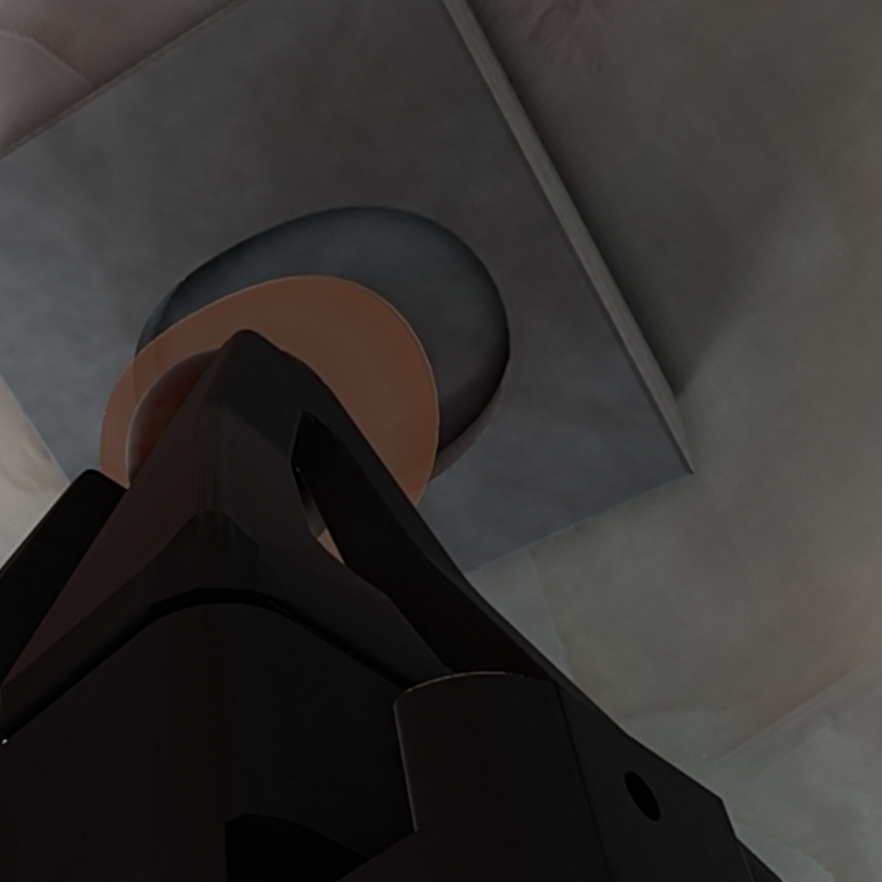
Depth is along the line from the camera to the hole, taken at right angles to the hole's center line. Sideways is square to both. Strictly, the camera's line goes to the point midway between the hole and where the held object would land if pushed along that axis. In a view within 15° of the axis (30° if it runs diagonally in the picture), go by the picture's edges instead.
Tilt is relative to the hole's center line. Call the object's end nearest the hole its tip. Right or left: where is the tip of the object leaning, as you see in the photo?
right

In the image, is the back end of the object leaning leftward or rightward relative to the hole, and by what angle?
Leftward, 25°

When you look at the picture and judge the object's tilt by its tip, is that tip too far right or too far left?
The tip is too far right.

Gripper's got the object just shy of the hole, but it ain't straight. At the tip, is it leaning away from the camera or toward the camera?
Away

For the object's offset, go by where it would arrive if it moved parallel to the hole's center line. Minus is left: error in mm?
-1.4 mm

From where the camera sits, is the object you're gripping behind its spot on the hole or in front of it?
Behind

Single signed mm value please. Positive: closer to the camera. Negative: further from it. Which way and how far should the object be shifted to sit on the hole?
8.4
